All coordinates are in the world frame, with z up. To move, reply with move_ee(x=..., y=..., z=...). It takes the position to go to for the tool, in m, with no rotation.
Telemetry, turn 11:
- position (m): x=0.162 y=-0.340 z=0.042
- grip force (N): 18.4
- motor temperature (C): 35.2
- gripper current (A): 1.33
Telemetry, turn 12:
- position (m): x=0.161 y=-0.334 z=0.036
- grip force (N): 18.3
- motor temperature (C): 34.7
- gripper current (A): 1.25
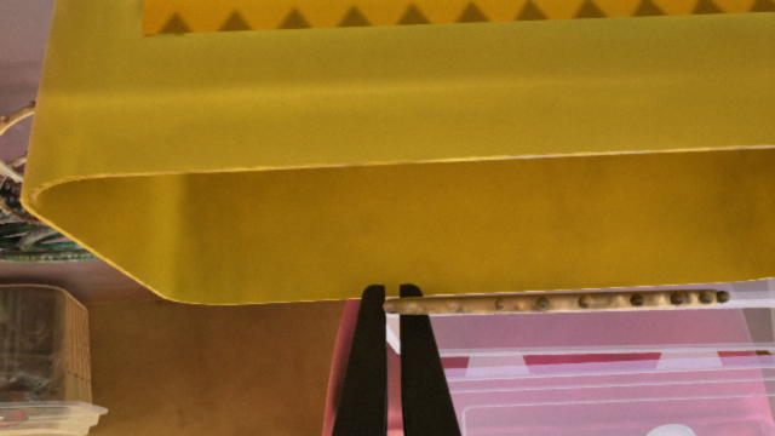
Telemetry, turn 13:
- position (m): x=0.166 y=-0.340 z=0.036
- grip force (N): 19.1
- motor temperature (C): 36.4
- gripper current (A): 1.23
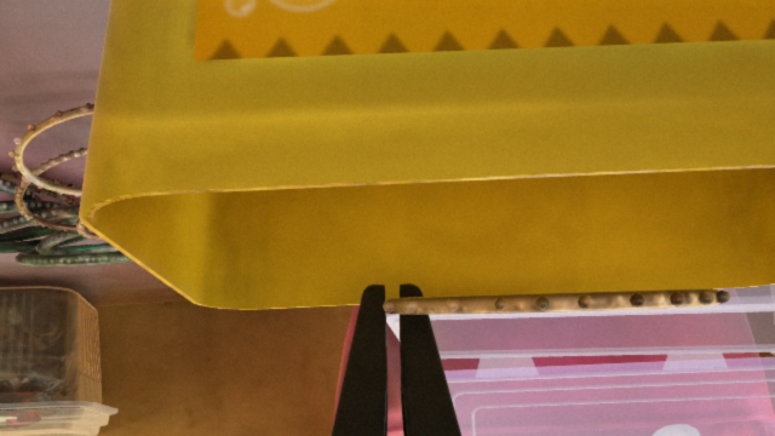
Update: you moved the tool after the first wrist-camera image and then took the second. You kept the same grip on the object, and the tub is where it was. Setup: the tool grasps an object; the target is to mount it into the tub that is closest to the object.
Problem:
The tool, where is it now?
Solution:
x=0.166 y=-0.340 z=0.036
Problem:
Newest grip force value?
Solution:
19.1 N
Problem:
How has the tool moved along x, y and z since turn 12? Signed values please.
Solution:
x=0.005 y=-0.006 z=0.000
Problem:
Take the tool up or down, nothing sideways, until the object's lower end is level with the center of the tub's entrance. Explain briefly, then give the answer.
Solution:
Now at x=0.166 y=-0.340 z=0.036
Move by x=0.000 y=0.000 z=-0.006
x: 0.166 + 0.000 = 0.166
y: -0.340 + 0.000 = -0.340
z: 0.036 - 0.006 = 0.030
=> move_ee(x=0.166, y=-0.340, z=0.030)
